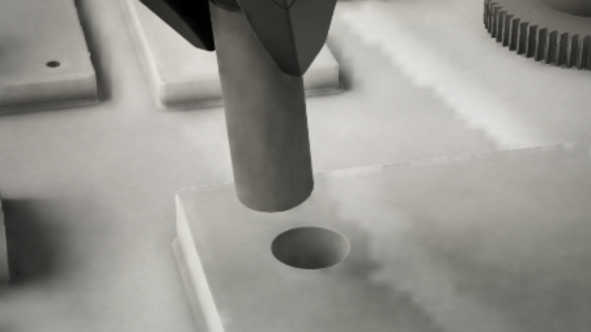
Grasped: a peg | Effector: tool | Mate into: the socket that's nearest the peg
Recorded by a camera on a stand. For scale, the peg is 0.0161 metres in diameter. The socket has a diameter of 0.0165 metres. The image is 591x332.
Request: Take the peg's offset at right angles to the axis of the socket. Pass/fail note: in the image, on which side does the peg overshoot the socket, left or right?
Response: Left
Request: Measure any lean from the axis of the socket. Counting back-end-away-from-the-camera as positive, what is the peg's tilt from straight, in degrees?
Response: -9 degrees
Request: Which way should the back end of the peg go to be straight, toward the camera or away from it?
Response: Away from the camera, by 9°.
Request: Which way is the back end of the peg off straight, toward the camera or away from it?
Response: Toward the camera, by 9°.
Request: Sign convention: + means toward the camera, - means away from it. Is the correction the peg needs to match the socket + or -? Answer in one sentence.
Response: The correction is -.
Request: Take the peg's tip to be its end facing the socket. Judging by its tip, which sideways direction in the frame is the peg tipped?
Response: Right
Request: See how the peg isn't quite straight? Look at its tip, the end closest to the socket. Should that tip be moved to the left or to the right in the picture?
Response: Left
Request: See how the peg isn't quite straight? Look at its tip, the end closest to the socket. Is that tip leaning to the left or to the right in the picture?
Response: Right
